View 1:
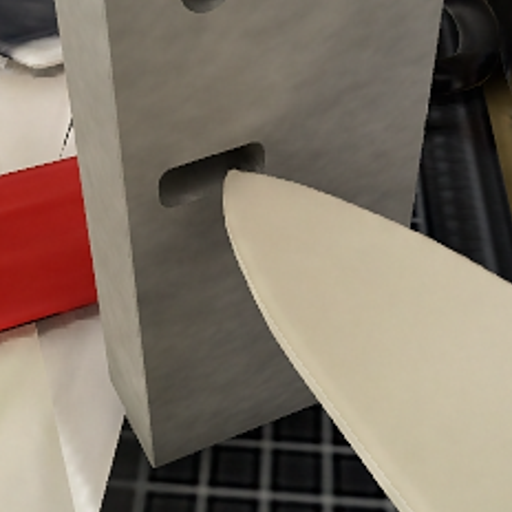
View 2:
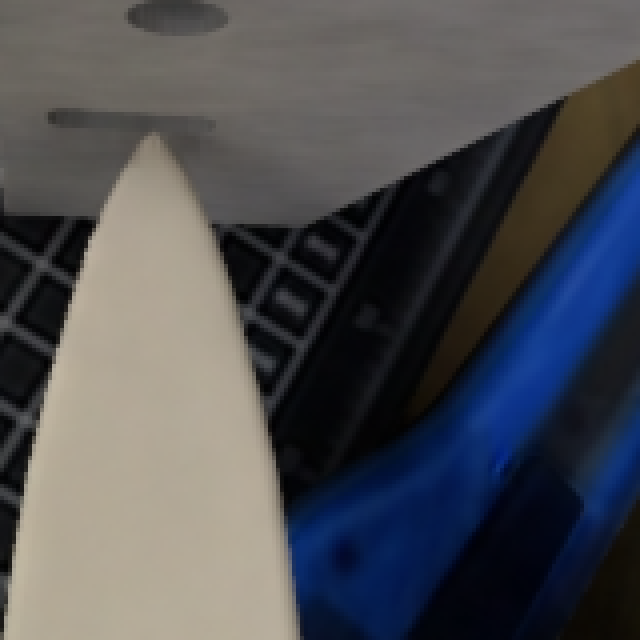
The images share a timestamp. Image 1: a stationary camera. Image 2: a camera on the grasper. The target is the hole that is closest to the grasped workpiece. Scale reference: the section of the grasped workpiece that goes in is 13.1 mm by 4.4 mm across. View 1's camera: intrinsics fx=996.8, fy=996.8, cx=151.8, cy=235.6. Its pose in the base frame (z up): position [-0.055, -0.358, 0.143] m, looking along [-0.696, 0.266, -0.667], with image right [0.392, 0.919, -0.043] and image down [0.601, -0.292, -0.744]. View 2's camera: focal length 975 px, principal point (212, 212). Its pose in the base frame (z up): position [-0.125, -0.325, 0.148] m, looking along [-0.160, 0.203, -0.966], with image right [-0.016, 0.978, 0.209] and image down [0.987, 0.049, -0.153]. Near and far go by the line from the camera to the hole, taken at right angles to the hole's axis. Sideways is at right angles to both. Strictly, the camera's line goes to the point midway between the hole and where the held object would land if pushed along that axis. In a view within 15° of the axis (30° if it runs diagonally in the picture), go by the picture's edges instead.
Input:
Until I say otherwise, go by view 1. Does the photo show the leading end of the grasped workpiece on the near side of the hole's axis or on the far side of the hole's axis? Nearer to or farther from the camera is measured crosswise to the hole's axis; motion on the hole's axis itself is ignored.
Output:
Far side
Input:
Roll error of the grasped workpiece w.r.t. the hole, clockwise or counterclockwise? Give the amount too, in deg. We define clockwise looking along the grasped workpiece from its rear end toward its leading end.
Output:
8° counterclockwise
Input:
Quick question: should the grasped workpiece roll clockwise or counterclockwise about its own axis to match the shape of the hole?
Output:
Clockwise
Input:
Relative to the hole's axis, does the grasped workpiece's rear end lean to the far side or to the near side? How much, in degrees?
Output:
12° to the near side
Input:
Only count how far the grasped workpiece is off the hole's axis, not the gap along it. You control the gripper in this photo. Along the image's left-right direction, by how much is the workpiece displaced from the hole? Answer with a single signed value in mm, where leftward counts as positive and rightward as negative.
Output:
-1.4 mm
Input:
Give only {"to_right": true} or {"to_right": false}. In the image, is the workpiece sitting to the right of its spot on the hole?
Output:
{"to_right": true}
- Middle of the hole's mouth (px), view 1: (212, 175)
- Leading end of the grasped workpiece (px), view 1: (230, 180)
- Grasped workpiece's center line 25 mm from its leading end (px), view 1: (326, 264)
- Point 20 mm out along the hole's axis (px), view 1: (287, 270)
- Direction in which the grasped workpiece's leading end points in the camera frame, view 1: [-0.36, -0.42, 0.84]
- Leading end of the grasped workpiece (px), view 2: (154, 135)
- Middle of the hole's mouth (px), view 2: (132, 122)
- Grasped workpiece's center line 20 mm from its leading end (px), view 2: (152, 347)
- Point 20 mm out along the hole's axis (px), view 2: (125, 344)
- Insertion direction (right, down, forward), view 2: [0.02, -0.99, 0.16]
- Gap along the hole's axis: 0.8 mm
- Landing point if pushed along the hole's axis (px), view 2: (154, 127)
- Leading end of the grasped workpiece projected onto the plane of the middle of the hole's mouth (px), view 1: (228, 177)
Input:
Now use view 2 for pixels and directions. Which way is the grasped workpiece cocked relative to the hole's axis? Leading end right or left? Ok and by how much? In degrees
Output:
1° left
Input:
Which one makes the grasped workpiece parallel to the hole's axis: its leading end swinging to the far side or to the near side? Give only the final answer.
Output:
Near side
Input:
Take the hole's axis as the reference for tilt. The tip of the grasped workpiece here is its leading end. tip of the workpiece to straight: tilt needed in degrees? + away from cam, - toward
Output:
-13°
